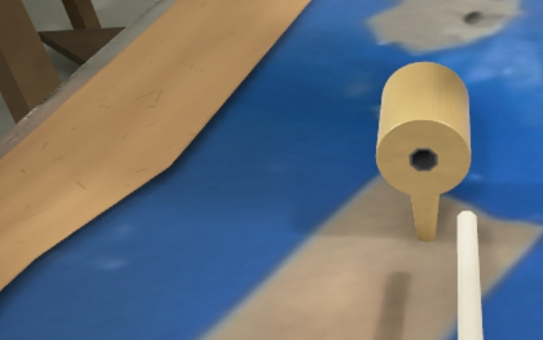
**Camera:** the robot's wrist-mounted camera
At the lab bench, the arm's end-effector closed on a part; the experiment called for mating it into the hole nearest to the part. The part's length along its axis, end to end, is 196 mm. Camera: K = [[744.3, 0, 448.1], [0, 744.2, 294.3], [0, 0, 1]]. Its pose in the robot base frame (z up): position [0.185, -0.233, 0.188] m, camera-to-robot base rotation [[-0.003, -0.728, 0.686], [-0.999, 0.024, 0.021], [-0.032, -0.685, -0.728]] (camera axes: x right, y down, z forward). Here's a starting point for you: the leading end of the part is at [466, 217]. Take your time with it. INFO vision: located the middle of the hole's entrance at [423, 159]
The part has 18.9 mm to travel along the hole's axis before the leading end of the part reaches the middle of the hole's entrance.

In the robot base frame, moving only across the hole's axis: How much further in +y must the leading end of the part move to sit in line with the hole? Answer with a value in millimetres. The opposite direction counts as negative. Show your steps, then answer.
Move right ≈ -14.1 mm, along [0.00, -1.00, -0.04]
Move away from the camera ≈ -8.7 mm, along [0.00, 0.04, -1.00]
y: -14.1 × -1.0 + -8.7 × 0.04 = 13.8 mm
=> 13.8
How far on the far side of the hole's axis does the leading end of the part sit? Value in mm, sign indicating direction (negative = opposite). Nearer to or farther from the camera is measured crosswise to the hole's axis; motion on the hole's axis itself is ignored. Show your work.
Leading end at [466, 217], hole at [423, 159]
Gap along the axis ≈ 18.9 mm
Pushed straight in, it lands at [465, 180]
Its miss has a component of 20.9 px away from the camera
Scale that way ≈ 2.41 px/mm
Offset = 20.9 / 2.41 = 8.7 mm
=> 8.7
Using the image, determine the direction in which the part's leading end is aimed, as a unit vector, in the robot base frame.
[1.00, 0.00, -0.10]
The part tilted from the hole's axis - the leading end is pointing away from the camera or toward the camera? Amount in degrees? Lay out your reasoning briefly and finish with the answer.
If it were straight, the part would be seen about 41° from end-on
It's seen about 35° from end-on
Its rear end leans 41 - 35 = 6° toward the camera, so its leading end points away from the camera
=> Away, 6°
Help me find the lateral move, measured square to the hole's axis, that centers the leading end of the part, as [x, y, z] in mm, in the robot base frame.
[0.0, 13.8, 9.2]
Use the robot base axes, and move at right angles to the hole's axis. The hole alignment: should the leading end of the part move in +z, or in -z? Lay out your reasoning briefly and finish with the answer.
Move right ≈ -14.1 mm, along [0.00, -1.00, -0.04]
Move away from the camera ≈ -8.7 mm, along [0.00, 0.04, -1.00]
z: -14.1 × -0.04 + -8.7 × -1.0 = 9.3 mm
=> +z
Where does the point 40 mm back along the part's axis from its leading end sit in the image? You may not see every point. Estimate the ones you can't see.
[469, 299]
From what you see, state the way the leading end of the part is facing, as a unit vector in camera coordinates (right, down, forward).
[0.00, -0.66, 0.75]
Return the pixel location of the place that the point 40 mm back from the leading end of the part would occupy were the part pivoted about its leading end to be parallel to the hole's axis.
[469, 309]
